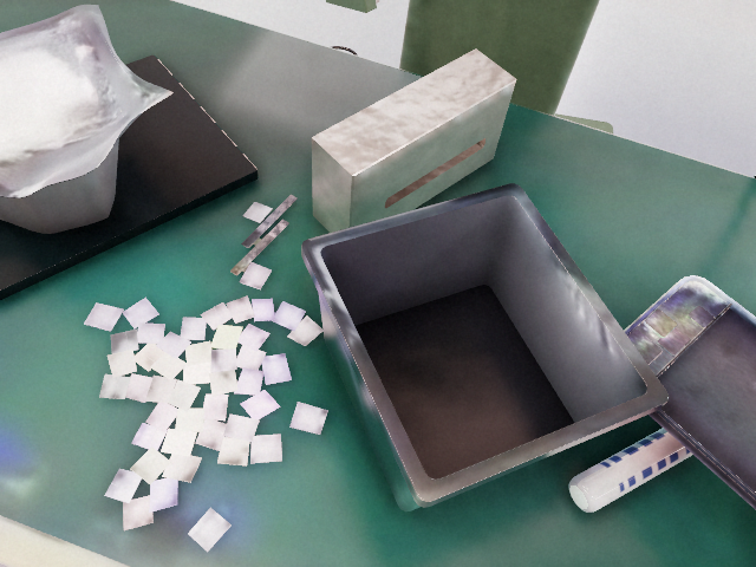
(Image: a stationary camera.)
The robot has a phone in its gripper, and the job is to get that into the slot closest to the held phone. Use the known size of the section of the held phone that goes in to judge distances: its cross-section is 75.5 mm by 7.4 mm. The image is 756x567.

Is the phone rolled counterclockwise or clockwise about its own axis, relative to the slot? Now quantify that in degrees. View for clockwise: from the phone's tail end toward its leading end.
Counterclockwise, 1°
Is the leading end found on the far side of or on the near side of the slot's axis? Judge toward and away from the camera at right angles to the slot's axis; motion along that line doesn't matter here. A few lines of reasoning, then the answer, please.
Leading end at (643, 313), slot at (437, 172)
Gap along the axis ≈ 132.4 mm
Pushed straight in, it lands at (446, 147)
Its miss has a component of 9.2 px to the near side
Scale that way ≈ 0.8 px/mm
Offset = 9.2 / 0.8 = 11.5 mm
Final answer: Near side
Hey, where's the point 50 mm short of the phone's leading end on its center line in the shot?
(735, 389)
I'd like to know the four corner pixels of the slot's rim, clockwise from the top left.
(385, 199), (486, 137), (483, 147), (384, 209)
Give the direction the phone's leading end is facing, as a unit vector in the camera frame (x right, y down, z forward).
[-0.66, -0.64, 0.39]
